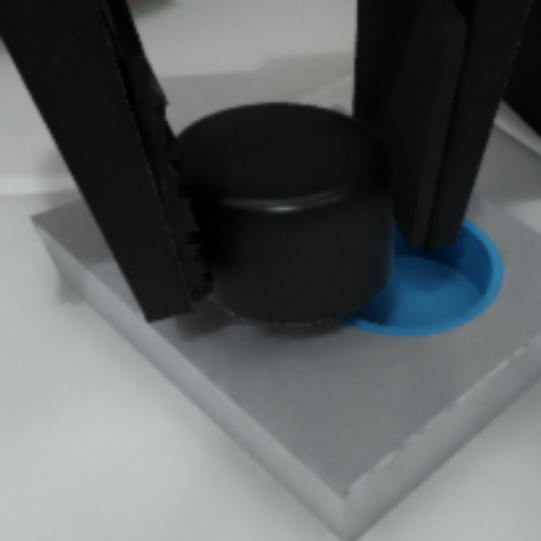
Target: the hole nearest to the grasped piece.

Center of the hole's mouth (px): [404, 262]
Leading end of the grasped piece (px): [299, 262]
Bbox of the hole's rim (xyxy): [311, 208, 492, 327]
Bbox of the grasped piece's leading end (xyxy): [197, 209, 394, 326]
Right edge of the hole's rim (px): [491, 260]
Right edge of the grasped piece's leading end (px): [394, 258]
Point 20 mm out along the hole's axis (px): [405, 181]
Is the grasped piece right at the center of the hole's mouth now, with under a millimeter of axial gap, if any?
No
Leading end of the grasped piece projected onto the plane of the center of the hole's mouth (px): [303, 291]
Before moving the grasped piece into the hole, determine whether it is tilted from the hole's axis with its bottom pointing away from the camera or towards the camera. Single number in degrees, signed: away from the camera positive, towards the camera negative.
-3
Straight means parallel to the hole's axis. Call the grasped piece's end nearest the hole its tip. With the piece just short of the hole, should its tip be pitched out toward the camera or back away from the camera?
Back away from the camera
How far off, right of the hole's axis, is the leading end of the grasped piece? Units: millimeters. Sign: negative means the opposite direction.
-19.7
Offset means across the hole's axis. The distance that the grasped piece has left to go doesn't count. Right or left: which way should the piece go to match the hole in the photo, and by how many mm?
Right, 19.7 mm
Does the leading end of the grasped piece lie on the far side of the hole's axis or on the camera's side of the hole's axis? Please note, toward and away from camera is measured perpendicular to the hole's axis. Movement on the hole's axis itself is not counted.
Camera's side
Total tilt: 3°
